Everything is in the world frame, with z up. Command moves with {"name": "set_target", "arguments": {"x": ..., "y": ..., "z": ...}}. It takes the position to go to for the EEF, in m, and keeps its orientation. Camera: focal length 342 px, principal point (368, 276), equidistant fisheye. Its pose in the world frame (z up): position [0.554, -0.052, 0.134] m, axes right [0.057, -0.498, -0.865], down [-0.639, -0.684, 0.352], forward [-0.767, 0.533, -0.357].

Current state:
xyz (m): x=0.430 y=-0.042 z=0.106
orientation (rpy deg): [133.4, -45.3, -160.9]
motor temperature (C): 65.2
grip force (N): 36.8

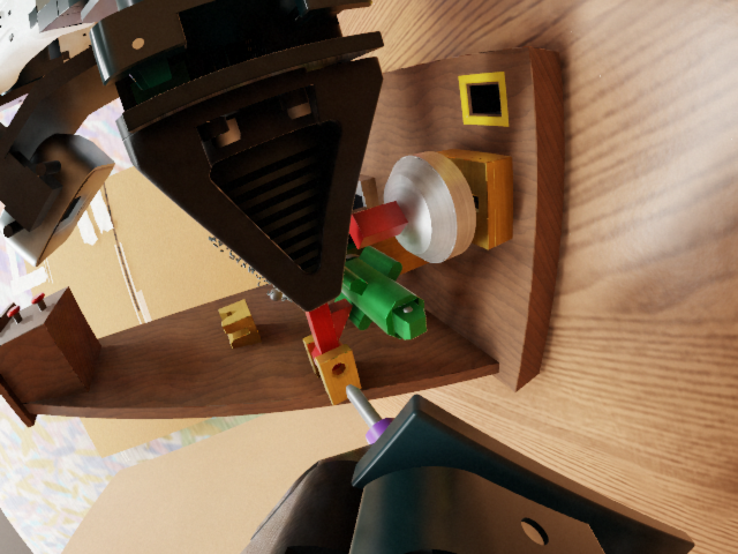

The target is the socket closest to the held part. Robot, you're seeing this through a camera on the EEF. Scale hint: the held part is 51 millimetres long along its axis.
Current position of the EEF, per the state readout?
x=0.430 y=-0.042 z=0.106
